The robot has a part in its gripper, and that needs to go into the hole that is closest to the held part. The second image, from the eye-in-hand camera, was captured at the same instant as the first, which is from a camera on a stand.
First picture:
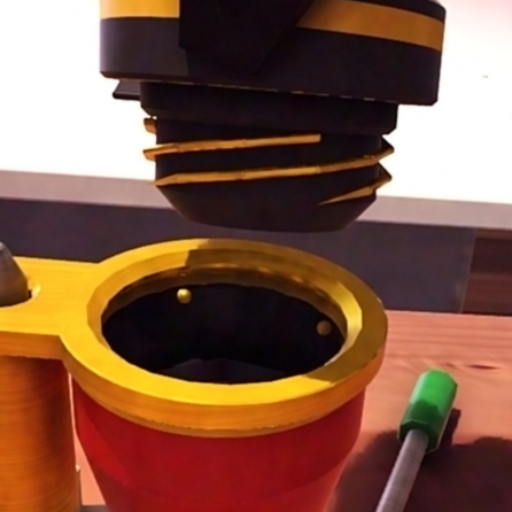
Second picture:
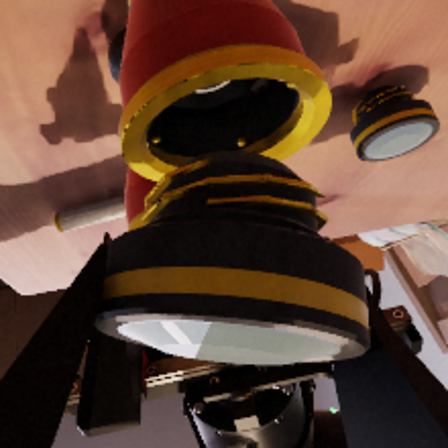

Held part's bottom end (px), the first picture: (265, 220)
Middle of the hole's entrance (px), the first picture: (227, 308)
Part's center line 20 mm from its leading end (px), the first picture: (272, 93)
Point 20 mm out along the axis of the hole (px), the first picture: (231, 196)
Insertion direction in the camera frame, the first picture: [-0.11, 0.86, 0.49]
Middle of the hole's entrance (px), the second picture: (227, 136)
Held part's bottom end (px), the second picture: (235, 181)
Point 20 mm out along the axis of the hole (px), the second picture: (247, 207)
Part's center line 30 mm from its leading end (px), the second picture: (227, 316)
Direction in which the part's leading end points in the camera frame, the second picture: [0.10, -0.88, 0.46]
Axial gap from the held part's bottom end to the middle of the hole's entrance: 15.4 mm
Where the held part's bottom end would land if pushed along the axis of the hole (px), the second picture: (220, 125)
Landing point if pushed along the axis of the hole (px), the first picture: (261, 303)
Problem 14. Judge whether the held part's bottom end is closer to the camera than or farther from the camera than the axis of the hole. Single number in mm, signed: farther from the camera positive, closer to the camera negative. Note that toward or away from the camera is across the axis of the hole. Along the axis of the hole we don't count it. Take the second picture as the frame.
-5.9
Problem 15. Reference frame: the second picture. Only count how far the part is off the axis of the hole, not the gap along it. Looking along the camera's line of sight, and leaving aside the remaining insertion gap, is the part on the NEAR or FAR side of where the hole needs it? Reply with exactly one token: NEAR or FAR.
NEAR
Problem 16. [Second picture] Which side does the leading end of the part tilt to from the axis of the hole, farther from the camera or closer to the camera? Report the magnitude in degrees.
Farther, 4°
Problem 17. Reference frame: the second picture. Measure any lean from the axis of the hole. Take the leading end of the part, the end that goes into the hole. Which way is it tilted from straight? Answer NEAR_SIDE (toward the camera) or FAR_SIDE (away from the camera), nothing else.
FAR_SIDE
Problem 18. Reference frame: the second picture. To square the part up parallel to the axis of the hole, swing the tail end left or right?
Right
